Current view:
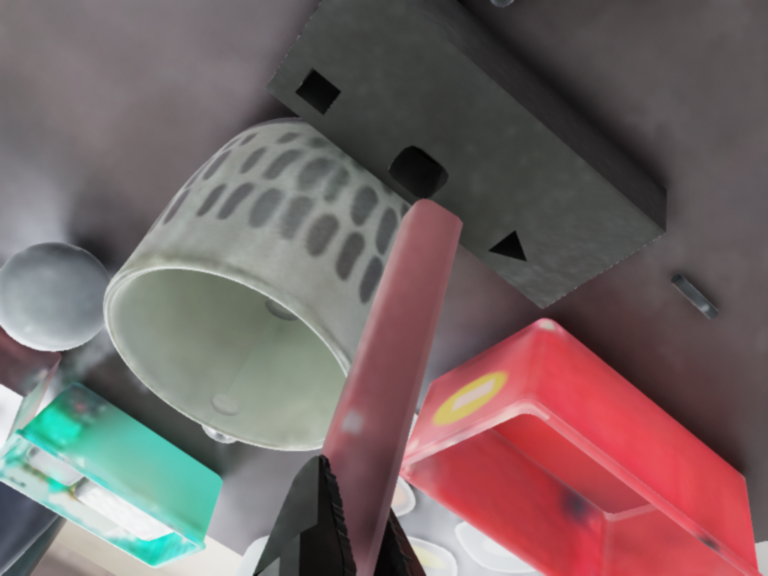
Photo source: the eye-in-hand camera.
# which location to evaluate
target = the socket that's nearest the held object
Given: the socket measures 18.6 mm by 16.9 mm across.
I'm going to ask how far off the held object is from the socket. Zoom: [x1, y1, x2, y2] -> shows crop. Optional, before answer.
[320, 120, 620, 420]
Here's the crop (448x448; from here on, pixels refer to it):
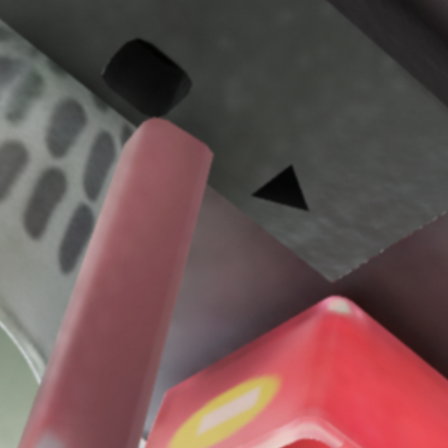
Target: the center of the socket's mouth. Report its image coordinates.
[146, 79]
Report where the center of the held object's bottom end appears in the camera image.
[167, 154]
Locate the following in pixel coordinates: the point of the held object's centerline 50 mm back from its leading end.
[111, 338]
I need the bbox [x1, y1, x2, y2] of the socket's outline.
[103, 38, 190, 118]
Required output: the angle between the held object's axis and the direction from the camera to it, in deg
41°
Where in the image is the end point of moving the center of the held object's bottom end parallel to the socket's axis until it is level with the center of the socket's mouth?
[200, 75]
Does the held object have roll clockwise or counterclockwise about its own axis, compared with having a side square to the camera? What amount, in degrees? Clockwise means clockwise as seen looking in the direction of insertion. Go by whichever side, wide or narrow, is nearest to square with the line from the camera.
clockwise, 20°
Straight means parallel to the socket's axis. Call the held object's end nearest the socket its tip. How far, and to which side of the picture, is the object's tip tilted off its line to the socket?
4° to the left
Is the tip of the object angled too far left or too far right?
Too far left
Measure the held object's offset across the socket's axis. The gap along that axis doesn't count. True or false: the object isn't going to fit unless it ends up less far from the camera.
False
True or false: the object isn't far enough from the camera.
True
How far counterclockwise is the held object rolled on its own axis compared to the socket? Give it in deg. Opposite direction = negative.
5
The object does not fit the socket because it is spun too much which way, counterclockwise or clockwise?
counterclockwise
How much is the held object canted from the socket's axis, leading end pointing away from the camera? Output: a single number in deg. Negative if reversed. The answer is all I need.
-1
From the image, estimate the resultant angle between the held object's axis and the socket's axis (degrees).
4°
